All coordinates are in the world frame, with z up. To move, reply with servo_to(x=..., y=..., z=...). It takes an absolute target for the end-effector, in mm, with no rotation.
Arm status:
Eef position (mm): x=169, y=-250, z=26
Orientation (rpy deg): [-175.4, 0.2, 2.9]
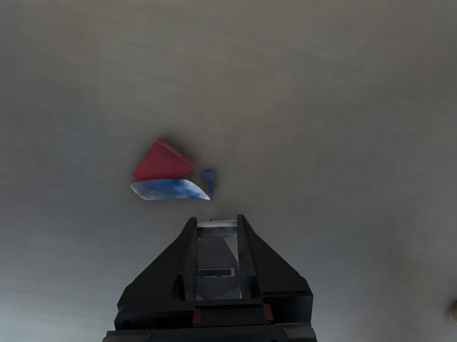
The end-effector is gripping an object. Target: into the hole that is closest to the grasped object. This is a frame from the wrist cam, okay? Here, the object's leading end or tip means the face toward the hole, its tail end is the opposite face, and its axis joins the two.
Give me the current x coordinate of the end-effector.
169
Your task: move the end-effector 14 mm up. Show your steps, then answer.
Now at x=169, y=-250, z=26
Move by x=0, y=0, z=14
x: 169 + 0 = 169
y: -250 + 0 = -250
z: 26 + 14 = 40
So: servo_to(x=169, y=-250, z=40)
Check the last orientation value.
[-175.4, 0.2, 2.9]
